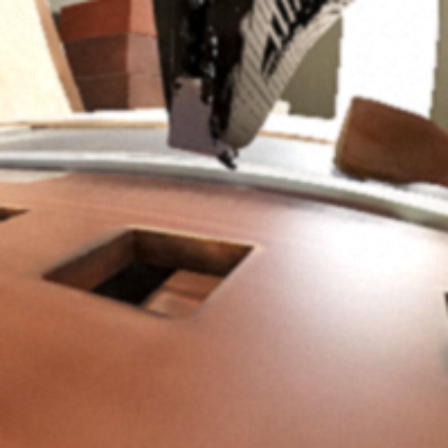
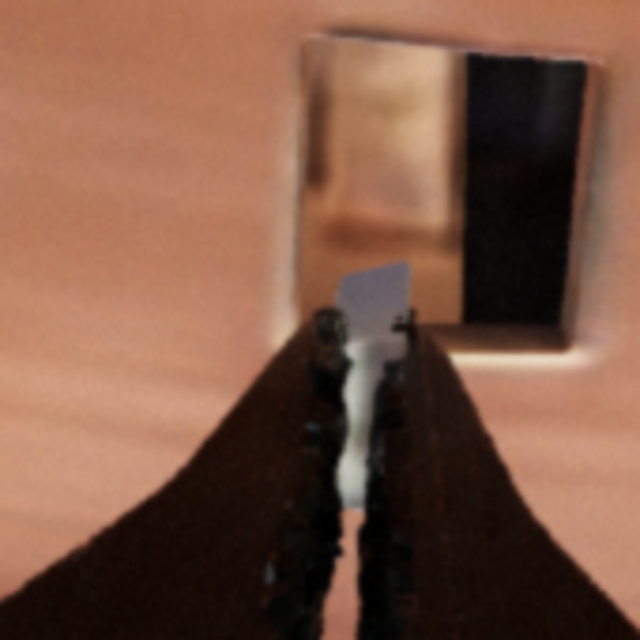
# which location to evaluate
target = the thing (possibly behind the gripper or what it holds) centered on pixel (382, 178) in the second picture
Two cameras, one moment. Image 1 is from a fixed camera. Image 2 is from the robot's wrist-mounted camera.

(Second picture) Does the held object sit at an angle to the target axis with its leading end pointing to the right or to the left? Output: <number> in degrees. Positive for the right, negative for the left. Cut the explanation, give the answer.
0
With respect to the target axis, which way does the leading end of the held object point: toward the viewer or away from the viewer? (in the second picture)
toward
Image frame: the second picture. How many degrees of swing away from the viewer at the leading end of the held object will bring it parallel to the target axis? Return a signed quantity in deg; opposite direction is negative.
+12
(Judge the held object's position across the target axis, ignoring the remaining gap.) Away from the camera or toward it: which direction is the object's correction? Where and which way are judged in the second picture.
Toward the camera.
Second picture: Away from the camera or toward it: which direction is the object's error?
Away from the camera.
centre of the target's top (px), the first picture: [182, 310]
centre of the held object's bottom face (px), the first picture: [204, 153]
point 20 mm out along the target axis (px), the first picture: [184, 212]
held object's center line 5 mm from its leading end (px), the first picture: [208, 128]
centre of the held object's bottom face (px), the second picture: [368, 343]
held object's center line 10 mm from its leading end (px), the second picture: [361, 410]
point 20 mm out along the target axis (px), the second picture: [377, 231]
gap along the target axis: 29.9 mm
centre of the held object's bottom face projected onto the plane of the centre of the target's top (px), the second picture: [377, 242]
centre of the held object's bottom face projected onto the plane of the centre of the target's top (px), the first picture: [199, 295]
